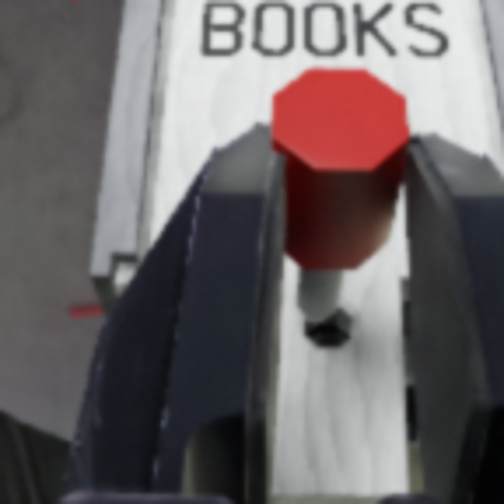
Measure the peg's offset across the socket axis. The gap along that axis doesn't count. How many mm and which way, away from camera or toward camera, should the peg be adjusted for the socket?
2 mm away from the camera.
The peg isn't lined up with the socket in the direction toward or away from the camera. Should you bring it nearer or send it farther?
Farther
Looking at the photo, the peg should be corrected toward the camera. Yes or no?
No
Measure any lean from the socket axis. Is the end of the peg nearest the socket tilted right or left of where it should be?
left
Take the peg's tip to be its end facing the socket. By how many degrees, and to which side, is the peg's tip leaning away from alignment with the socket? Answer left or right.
1.5 degrees, left
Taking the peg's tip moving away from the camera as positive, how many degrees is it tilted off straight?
-4.1°
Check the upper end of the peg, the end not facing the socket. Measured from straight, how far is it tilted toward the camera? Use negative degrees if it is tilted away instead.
-4.1°
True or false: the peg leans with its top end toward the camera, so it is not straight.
False
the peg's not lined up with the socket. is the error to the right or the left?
to the left
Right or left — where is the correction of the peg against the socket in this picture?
Right
